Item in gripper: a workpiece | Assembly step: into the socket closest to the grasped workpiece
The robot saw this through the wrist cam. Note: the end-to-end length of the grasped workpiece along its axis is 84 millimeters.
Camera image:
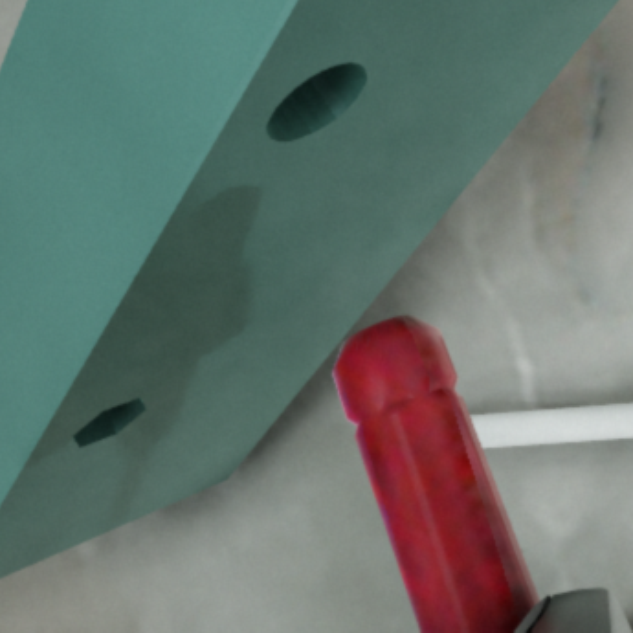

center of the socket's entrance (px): (318, 103)
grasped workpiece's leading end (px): (376, 324)
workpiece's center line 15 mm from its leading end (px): (451, 529)
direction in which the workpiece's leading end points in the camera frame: [-0.34, -0.90, 0.26]
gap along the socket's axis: 21.3 mm
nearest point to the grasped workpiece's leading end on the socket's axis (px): (460, 310)
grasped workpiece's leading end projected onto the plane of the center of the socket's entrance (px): (225, 95)
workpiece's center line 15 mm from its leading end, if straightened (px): (496, 504)
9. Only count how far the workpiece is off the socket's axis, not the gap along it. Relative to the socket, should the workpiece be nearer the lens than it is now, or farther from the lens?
Farther
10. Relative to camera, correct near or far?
Far
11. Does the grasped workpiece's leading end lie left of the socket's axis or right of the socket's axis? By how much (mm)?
5.7 mm left
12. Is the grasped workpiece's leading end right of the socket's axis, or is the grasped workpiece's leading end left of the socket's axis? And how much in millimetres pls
5.7 mm left
